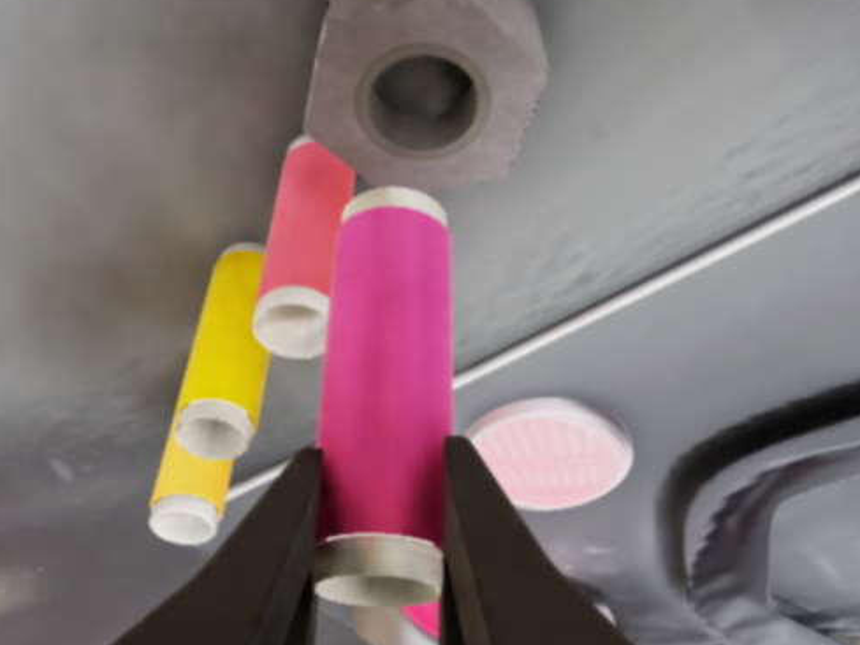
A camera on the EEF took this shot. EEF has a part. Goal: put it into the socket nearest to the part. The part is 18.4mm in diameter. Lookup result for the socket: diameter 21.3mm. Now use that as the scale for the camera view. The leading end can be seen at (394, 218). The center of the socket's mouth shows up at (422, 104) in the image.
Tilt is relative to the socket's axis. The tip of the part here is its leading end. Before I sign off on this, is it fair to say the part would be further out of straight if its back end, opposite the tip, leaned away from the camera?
Yes
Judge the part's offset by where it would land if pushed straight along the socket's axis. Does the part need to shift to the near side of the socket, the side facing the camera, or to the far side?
near
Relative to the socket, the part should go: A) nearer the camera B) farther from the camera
A
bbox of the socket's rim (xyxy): [367, 55, 477, 150]
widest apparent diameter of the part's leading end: 104 px
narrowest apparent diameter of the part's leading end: 63 px
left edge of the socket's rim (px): (366, 104)
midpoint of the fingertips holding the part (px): (382, 477)
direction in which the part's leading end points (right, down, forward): [0.04, -0.80, 0.60]
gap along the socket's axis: 32.6 mm
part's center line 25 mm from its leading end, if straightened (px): (391, 331)
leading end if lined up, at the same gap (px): (423, 212)
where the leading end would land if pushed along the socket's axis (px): (397, 110)
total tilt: 13°
